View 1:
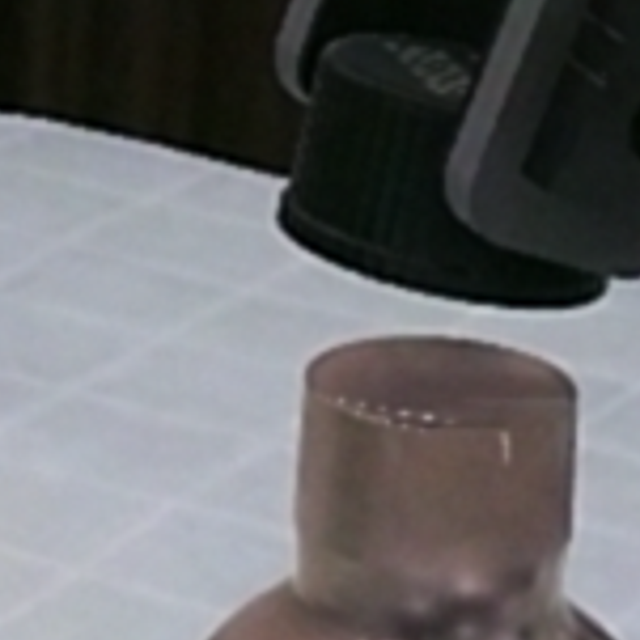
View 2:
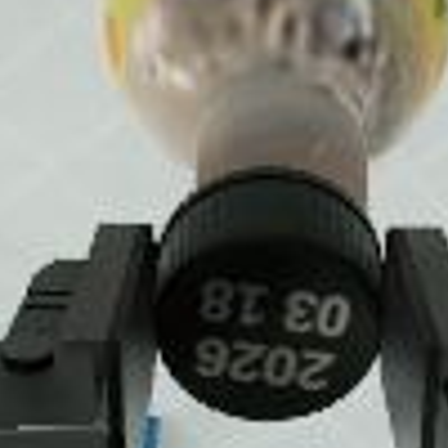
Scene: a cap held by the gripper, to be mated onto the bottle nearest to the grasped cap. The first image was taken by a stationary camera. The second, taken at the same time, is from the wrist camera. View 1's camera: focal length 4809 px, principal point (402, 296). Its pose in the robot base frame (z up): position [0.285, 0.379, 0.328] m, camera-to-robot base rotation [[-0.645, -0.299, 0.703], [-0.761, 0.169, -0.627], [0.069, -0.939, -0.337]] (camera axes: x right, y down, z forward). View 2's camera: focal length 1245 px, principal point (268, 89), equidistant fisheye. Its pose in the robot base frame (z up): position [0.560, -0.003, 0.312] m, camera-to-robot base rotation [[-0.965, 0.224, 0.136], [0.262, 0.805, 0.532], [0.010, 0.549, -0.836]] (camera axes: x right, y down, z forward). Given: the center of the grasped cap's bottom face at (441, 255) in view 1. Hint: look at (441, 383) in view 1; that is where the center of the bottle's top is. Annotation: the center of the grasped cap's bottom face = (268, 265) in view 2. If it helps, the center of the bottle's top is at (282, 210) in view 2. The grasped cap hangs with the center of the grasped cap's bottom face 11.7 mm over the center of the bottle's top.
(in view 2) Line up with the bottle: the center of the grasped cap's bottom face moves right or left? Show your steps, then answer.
Leading end at (268, 265), bottle at (282, 210)
Gap along the axis ≈ 11.7 mm
Pushed straight on, it lands at (268, 211)
Its miss has a component of 13.9 px left
Scale that way ≈ 7.07 px/mm
Offset = 13.9 / 7.07 = 2.0 mm
Answer: Right

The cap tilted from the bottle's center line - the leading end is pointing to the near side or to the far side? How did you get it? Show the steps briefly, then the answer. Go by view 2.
If it were straight, the cap would be seen about 41° from end-on
It's seen about 32° from end-on
Its tail end leans 41 - 32 = 9° to the near side, so its leading end points to the far side
Answer: Far side
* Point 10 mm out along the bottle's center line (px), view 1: (449, 279)
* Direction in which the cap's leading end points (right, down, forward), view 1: [-0.21, 0.94, 0.26]
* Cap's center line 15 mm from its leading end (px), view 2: (269, 329)
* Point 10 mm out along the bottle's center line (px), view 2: (283, 257)
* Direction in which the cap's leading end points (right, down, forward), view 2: [0.00, -0.41, 0.91]
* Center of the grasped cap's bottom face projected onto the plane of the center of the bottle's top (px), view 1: (432, 376)
